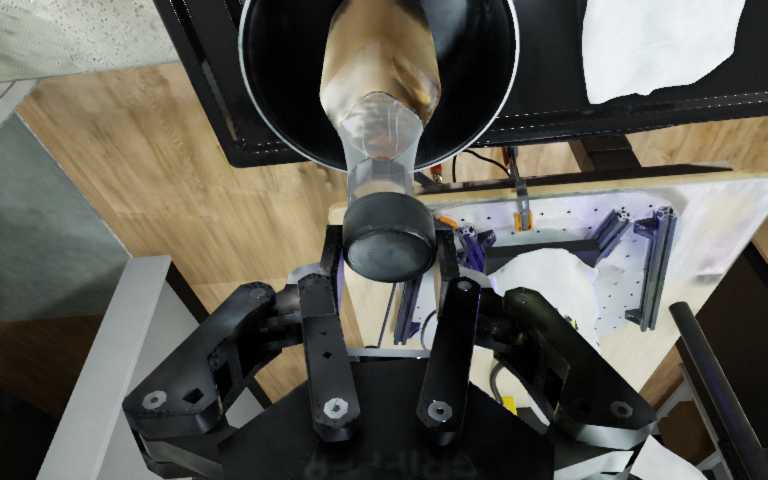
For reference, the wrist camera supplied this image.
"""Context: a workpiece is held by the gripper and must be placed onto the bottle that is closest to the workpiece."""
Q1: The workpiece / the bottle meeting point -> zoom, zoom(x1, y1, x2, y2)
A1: zoom(290, 60, 510, 280)
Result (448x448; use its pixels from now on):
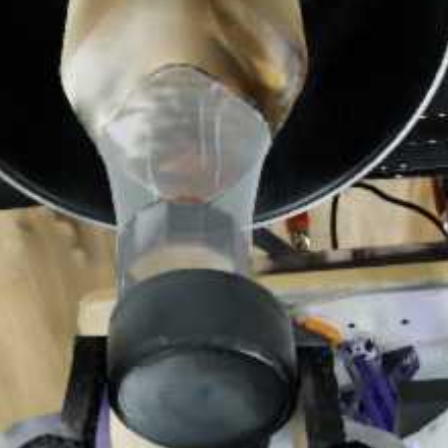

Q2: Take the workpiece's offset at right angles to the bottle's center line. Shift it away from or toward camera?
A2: Away
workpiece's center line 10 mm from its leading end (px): [201, 367]
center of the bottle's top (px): [183, 292]
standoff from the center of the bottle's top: 32.2 mm

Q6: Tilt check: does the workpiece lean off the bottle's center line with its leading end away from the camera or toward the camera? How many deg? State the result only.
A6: 1 degree toward
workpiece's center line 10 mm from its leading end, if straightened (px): [201, 366]
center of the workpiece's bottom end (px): [200, 331]
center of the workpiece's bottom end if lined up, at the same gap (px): [184, 391]
